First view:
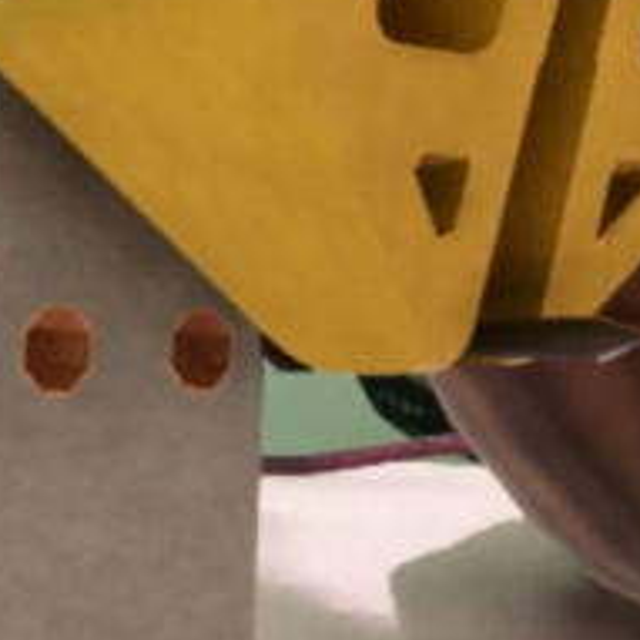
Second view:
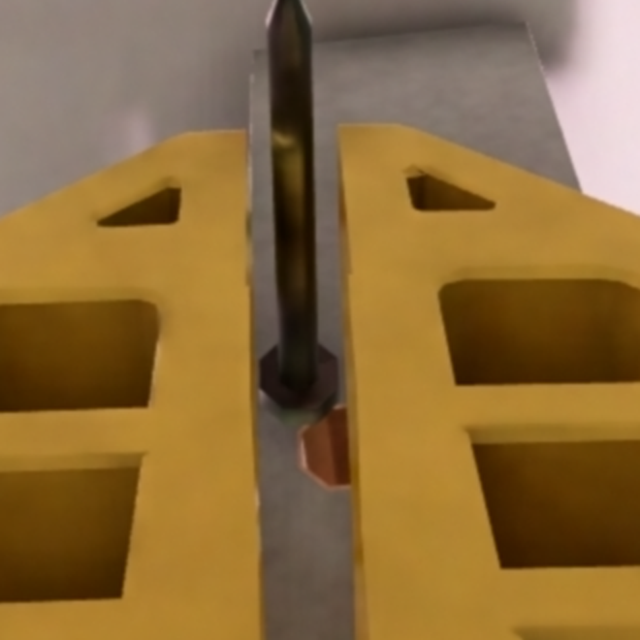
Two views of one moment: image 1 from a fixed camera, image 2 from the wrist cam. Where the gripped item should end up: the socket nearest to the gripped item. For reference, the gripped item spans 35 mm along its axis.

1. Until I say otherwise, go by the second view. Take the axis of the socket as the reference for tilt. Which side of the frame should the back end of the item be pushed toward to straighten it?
Left
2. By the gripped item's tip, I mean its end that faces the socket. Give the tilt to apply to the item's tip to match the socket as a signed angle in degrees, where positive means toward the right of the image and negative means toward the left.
+5°
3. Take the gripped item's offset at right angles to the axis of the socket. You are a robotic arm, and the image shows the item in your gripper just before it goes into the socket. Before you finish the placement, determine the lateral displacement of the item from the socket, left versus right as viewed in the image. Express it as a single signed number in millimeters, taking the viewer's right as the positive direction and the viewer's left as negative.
-2.7 mm
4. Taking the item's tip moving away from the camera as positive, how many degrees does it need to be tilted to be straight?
-5°
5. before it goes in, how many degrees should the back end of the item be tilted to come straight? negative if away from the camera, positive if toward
-5°
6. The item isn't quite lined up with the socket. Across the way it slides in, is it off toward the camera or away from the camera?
toward
